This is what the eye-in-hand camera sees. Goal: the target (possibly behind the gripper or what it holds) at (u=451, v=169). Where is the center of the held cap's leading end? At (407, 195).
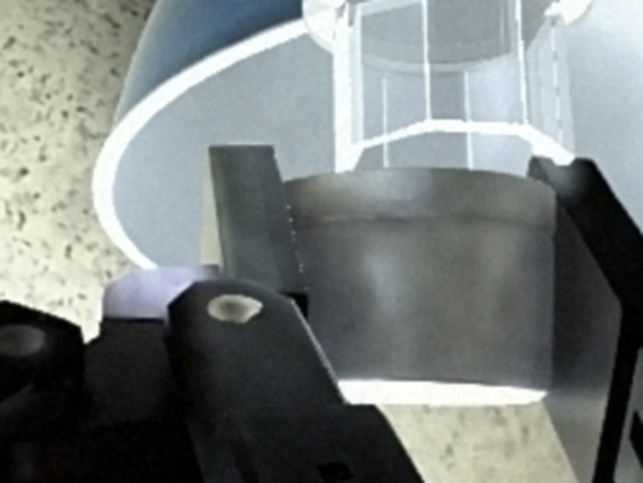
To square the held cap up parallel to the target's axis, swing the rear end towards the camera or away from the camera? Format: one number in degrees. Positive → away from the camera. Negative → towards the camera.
-9.9

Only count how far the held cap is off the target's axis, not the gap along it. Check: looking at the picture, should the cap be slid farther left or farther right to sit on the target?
Farther right

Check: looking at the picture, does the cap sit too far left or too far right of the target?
Too far left

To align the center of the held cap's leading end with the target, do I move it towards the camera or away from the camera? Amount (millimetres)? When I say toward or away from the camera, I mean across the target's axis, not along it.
away, 3 mm

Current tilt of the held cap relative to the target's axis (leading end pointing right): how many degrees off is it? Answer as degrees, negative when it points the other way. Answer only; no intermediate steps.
+1.5

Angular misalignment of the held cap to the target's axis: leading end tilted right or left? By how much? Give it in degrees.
right, 1.5°
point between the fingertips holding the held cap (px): (390, 228)
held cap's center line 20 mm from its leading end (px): (407, 379)
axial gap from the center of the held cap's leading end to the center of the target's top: 4 mm
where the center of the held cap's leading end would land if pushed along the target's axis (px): (406, 161)
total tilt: 10.0°
